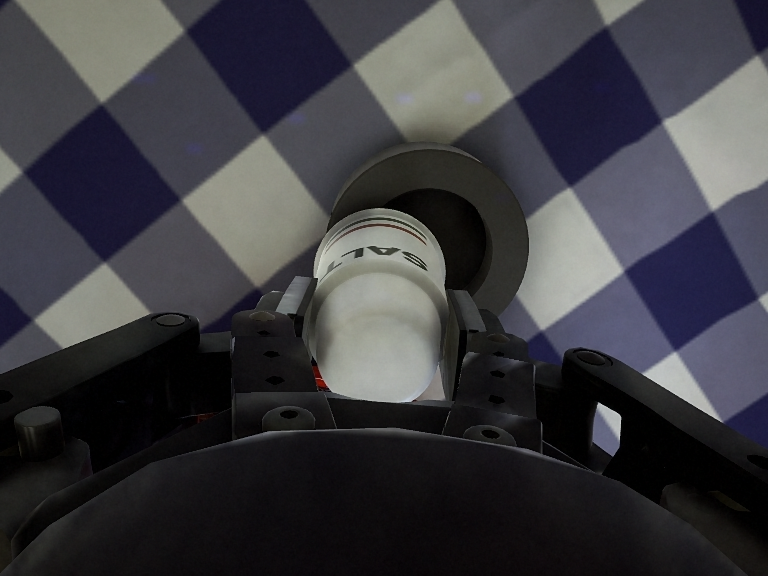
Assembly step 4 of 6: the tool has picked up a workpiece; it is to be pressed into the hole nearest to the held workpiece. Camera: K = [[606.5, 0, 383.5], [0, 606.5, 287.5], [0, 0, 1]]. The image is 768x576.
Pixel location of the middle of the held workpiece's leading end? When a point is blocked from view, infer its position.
(379, 271)
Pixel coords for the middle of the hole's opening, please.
(427, 254)
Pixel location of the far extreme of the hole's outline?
(437, 314)
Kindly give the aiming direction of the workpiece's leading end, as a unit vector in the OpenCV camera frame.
[0.00, -0.32, 0.95]
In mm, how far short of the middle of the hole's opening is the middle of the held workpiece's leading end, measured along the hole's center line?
3.2 mm
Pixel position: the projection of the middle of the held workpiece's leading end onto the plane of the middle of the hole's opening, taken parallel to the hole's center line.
(379, 269)
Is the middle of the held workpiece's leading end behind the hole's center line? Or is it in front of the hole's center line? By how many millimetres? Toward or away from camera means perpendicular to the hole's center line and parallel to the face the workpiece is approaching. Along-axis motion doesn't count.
2.1 mm behind
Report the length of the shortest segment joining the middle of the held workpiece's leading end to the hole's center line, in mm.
17.6
